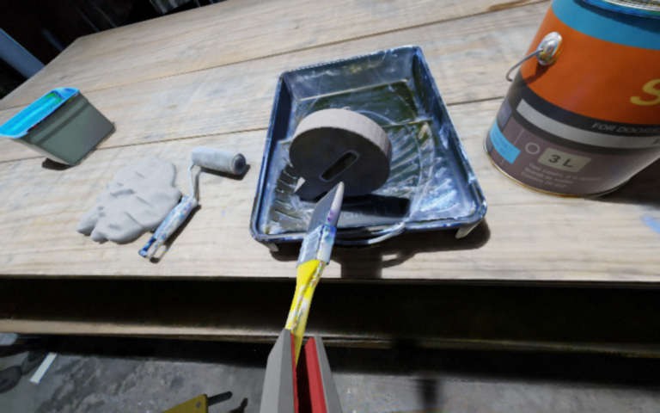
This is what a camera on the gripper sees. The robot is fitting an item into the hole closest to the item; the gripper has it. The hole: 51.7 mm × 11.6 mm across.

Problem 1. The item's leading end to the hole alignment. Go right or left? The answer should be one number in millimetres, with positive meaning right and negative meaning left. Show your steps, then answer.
Leading end at (329, 193), hole at (337, 167)
Gap along the axis ≈ 24.1 mm
Pushed straight in, it lands at (335, 173)
Its miss has a component of 0.3 px left
Scale that way ≈ 1.06 px/mm
Offset = 0.3 / 1.06 = 0.3 mm
So: 0.3
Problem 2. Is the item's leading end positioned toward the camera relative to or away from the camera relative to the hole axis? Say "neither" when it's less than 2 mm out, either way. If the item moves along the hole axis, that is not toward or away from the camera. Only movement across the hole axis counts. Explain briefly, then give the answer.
Leading end at (329, 193), hole at (337, 167)
Gap along the axis ≈ 24.1 mm
Pushed straight in, it lands at (335, 173)
Its miss has a component of 5.6 px away from the camera
Scale that way ≈ 0.65 px/mm
Offset = 5.6 / 0.65 = 8.6 mm
So: Away
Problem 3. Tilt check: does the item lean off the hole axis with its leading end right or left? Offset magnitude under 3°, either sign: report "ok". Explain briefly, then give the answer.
Leading end at (329, 193)
50 mm back along its center line: (316, 245)
If it were straight, that would be at (315, 245)
The difference has a component of 1.2 px right
At about 1.24 px/mm, that's 1.2 / 1.24 = 1.0 mm
Its rear end leans asin(1.0 / 50) = 1° that way, so its leading end points left
So: ok
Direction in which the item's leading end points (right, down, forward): [0.21, -0.85, 0.49]
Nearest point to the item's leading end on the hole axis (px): (331, 189)
